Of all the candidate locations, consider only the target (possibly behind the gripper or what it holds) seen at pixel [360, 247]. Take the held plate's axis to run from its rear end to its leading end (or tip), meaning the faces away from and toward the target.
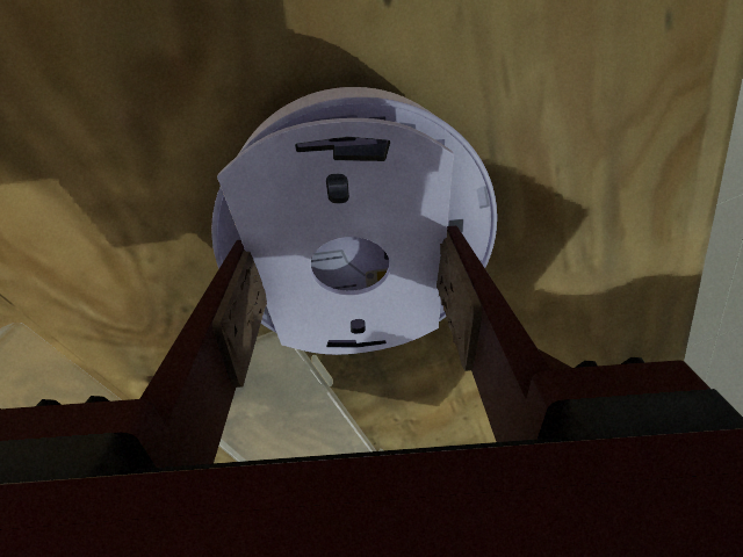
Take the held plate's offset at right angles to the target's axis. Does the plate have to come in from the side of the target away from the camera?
No

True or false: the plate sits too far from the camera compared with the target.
False

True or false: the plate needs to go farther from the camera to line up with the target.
True

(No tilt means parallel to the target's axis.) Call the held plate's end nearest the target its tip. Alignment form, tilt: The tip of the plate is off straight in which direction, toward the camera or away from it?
The tip is off straight by 10° toward the camera.

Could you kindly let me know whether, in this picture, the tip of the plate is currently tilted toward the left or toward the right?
The tip is tilted toward the right.

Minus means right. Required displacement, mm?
-4.7 mm
